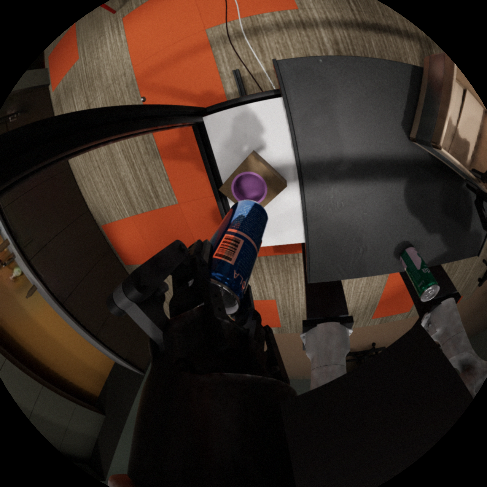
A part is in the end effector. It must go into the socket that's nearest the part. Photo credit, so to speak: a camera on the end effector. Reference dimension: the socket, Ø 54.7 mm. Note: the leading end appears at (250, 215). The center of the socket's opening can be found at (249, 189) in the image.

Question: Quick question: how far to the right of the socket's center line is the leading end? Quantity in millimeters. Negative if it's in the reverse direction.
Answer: 15.5
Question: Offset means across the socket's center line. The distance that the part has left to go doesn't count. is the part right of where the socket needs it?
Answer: yes
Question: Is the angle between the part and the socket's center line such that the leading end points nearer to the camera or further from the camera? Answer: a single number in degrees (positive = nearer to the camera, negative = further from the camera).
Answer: 6
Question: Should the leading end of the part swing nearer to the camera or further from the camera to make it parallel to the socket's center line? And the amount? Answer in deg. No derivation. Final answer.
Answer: further, 6°
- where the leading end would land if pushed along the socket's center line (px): (257, 191)
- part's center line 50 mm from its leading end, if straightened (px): (243, 235)
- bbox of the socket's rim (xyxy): [233, 173, 264, 203]
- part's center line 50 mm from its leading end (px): (239, 237)
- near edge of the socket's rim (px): (254, 175)
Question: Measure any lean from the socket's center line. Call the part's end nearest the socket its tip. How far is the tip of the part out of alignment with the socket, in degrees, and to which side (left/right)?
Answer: 4 degrees, right
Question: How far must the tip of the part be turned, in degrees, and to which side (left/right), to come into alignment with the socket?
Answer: 4 degrees, left
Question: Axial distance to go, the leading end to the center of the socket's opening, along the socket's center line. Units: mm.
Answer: Hard to tell at this size: about 68 to 103 mm. A closer look would help.
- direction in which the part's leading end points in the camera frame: [0.27, -0.63, 0.73]
